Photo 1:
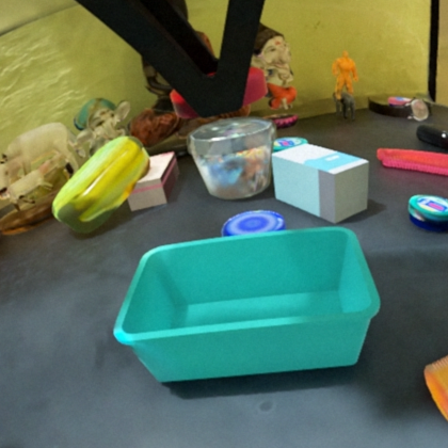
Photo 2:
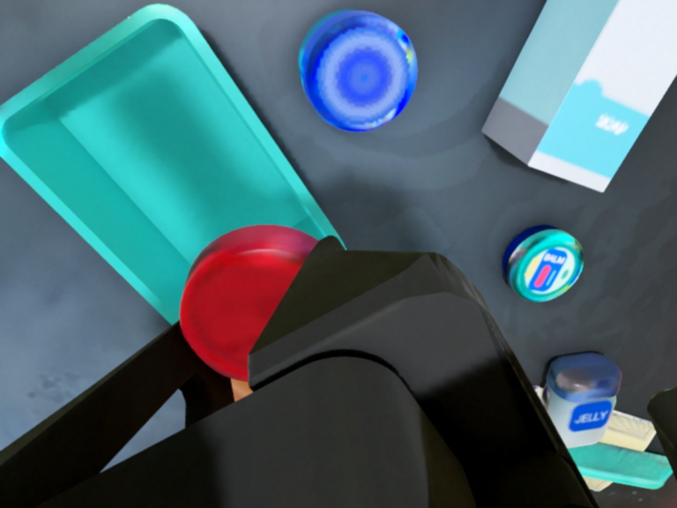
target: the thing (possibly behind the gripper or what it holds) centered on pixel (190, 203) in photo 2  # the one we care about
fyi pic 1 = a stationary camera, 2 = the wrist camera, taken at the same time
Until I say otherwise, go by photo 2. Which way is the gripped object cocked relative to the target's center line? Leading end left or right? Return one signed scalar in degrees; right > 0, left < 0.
7
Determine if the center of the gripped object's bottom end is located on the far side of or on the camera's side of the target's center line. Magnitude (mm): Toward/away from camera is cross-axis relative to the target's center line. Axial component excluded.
8.5 mm to the camera's side
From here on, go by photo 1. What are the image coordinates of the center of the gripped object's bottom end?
[221, 101]
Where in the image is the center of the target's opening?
[242, 274]
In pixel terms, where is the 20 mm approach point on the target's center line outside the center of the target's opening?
[235, 234]
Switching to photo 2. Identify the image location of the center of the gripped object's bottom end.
[267, 295]
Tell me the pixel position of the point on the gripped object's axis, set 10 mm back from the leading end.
[266, 321]
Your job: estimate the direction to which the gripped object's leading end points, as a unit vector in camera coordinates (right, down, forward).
[-0.10, -0.49, 0.87]
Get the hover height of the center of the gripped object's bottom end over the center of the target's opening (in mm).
71.0
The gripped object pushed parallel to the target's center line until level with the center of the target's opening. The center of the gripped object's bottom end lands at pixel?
[239, 174]
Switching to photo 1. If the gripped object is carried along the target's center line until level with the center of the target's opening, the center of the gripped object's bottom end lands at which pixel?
[246, 250]
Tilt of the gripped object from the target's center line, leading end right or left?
Right
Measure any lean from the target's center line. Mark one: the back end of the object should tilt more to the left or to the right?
right
